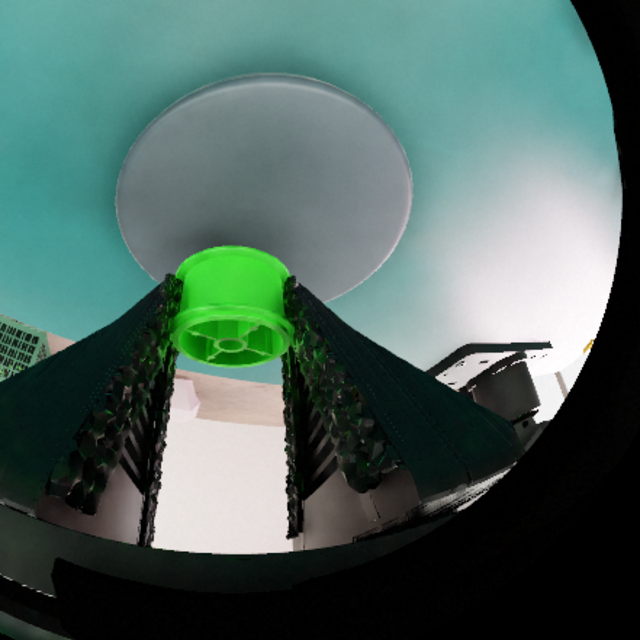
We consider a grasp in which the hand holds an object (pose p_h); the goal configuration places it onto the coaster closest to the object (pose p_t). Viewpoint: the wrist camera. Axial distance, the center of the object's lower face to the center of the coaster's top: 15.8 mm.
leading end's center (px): x=233, y=281
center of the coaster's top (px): x=268, y=236
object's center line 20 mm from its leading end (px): x=230, y=339
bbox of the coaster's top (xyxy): [148, 124, 384, 304]
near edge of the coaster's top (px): x=267, y=124
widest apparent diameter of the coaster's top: 236 px
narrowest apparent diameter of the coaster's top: 179 px
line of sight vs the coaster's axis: 44°
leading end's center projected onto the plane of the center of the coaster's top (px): x=233, y=244
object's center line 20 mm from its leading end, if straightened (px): x=231, y=339
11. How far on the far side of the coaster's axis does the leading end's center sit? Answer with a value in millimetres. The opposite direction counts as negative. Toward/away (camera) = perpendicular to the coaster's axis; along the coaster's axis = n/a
3.2
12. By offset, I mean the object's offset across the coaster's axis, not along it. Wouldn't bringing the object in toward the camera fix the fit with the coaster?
Yes
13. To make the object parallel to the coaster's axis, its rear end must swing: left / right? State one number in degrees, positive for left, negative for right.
0
